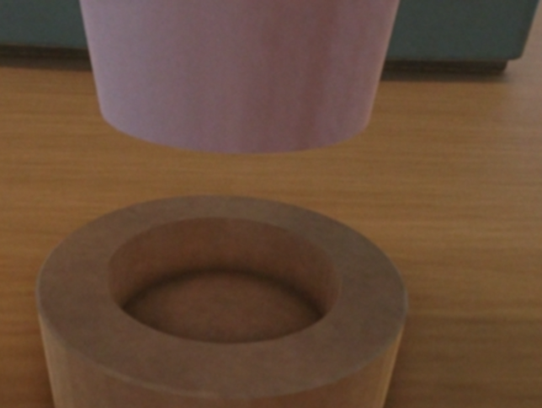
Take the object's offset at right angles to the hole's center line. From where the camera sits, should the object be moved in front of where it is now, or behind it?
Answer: behind
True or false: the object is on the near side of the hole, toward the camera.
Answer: True
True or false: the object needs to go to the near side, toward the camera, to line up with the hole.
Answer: False
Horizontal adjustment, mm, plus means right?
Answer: -0.8 mm
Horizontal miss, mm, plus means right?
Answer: 0.8 mm
